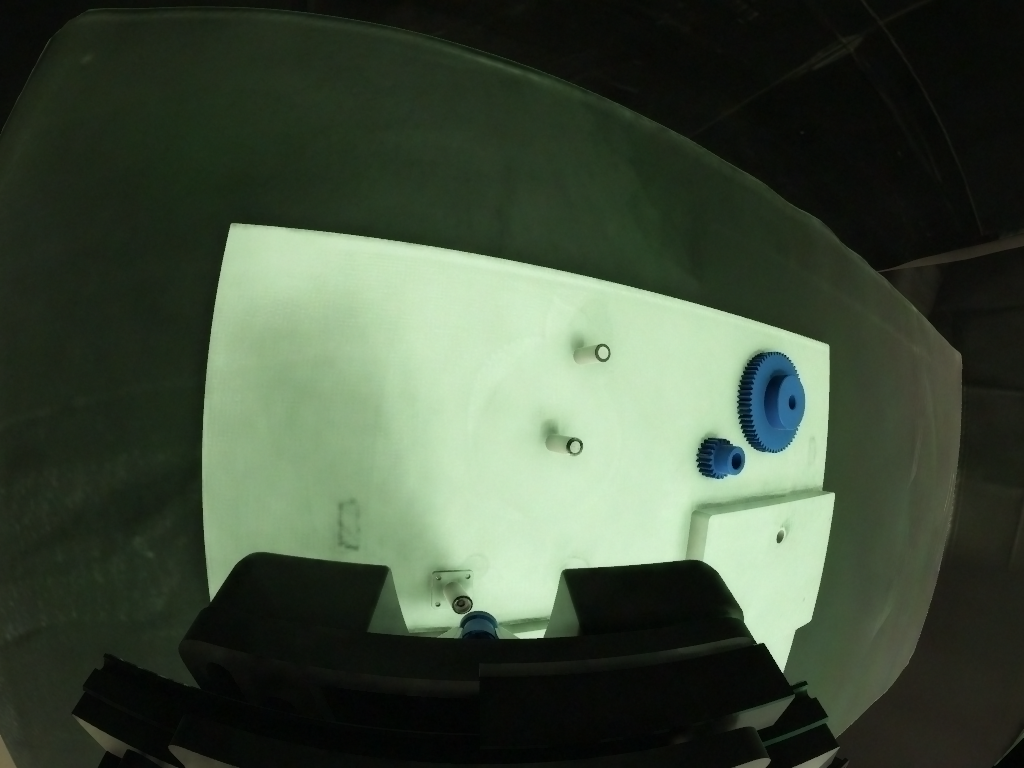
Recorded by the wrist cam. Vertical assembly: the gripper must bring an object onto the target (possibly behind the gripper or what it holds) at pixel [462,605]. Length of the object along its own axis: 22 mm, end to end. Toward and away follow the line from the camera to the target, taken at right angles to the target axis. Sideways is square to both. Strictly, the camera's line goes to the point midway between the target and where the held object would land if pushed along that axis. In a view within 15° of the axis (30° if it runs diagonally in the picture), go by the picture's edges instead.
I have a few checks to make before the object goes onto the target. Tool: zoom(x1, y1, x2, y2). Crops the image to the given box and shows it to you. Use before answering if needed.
zoom(420, 560, 520, 660)
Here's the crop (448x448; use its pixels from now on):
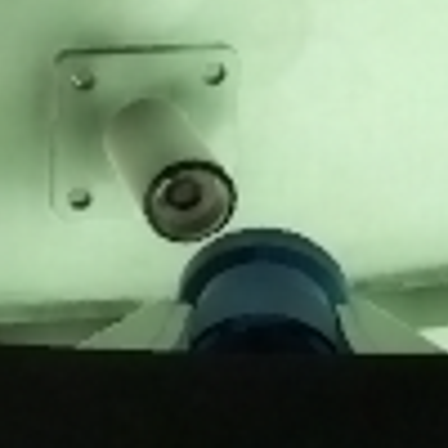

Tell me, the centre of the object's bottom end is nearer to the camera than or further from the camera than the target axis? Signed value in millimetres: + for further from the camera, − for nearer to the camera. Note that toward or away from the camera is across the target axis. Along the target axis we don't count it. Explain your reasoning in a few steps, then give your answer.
Leading end at [263, 297], target at [191, 204]
Gap along the axis ≈ 9.7 mm
Pushed straight on, it lands at [228, 247]
Its miss has a component of 56.5 px further from the camera
Scale that way ≈ 9.65 px/mm
Offset = 56.5 / 9.65 = 5.9 mm
Answer: 5.9

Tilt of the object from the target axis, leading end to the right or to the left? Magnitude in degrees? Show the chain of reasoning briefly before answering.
Leading end at [263, 297]
10 mm back along its center line: [262, 355]
If it were straight, that would be at [302, 354]
The difference has a component of 33.5 px to the left
At about 12.48 px/mm, that's 33.5 / 12.48 = 2.7 mm
Its back end leans asin(2.7 / 10) = 16° that way, so its leading end points to the right
Answer: right, 16°

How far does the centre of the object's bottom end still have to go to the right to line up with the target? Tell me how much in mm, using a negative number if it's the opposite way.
-0.6

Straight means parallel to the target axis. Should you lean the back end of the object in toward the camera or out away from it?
away

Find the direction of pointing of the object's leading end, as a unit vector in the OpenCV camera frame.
[-0.06, 0.05, 1.00]
